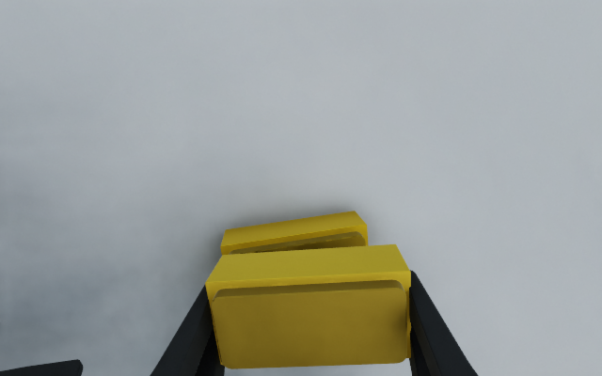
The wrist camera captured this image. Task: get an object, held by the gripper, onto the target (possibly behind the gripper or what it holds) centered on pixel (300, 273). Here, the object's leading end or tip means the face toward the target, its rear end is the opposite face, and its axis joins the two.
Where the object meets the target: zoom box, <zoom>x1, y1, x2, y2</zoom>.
<zoom>160, 66, 470, 376</zoom>
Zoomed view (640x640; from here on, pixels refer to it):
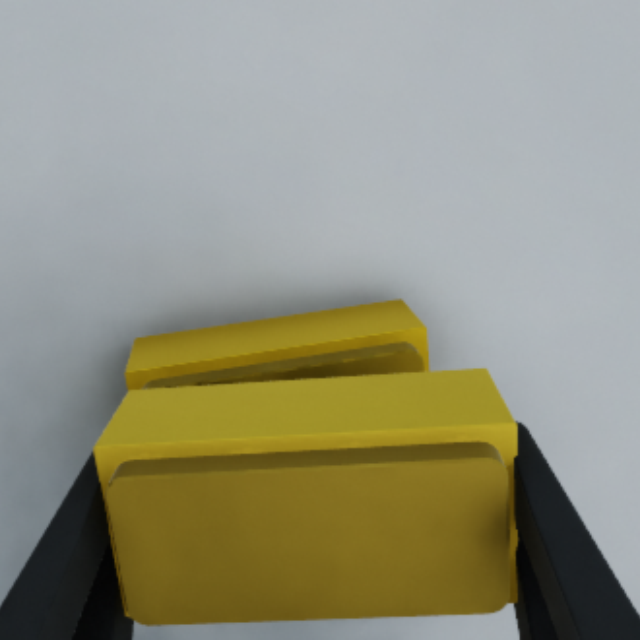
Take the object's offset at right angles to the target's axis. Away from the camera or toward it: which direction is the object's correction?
Away from the camera.
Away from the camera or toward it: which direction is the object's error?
Toward the camera.
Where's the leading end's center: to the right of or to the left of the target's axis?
right
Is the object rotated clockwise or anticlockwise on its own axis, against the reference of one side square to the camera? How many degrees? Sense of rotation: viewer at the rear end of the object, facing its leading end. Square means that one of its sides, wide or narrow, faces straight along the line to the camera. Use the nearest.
7° anticlockwise
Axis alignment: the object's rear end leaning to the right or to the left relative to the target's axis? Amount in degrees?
10° left
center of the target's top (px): (289, 428)
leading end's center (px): (311, 457)
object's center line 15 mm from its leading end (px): (309, 509)
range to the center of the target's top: 14.3 cm
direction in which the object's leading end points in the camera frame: [0.05, -0.26, 0.96]
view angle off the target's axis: 30°
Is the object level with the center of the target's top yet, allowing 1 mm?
no
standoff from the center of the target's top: 16 mm
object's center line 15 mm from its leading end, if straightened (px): (325, 508)
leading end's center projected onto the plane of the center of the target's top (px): (300, 414)
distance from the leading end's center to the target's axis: 4 mm
